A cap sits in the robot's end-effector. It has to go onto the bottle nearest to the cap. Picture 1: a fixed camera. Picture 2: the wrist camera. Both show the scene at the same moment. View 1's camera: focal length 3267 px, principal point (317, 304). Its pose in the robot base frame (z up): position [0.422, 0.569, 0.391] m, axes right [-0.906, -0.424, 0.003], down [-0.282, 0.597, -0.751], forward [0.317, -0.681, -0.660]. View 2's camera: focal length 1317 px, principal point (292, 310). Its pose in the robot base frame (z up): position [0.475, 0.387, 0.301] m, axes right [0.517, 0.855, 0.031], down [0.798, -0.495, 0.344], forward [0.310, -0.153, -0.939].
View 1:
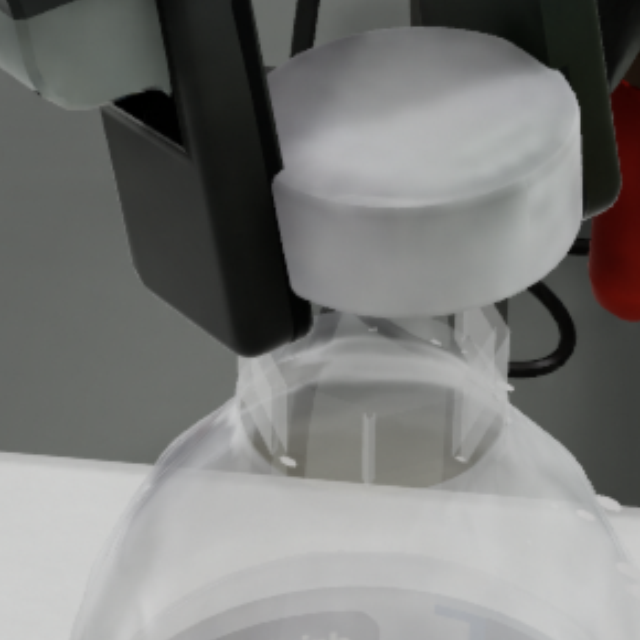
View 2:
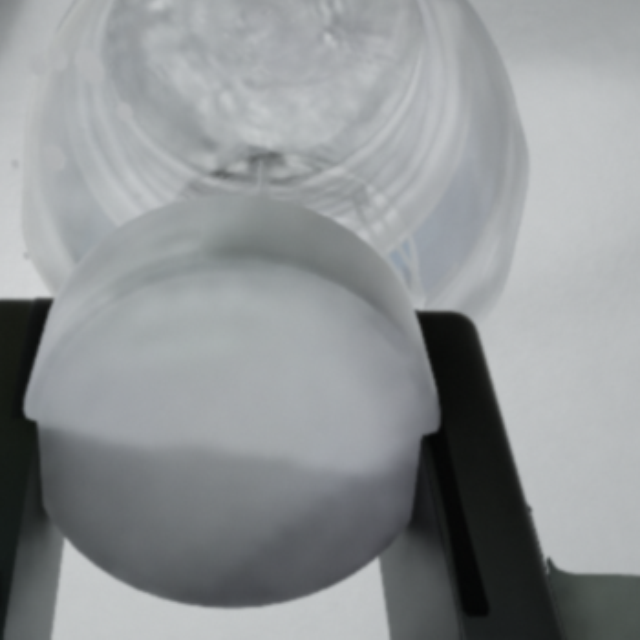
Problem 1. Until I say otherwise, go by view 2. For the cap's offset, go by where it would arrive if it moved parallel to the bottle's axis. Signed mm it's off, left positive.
4.4 mm
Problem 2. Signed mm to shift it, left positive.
-4.4 mm
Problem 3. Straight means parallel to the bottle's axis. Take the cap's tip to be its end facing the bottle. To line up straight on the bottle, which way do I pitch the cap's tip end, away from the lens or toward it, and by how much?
Away from the lens, 7°
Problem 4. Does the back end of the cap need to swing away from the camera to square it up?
No
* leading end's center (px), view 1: (414, 225)
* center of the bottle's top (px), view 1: (371, 327)
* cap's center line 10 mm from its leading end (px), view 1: (408, 129)
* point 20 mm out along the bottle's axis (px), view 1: (374, 152)
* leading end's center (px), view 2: (233, 365)
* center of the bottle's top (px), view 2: (286, 320)
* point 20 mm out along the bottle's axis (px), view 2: (294, 419)
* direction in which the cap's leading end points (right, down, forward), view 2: [-0.04, -0.45, 0.89]
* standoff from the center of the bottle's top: 9.9 mm
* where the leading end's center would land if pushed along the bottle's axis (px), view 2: (234, 320)
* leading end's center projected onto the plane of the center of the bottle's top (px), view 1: (411, 309)
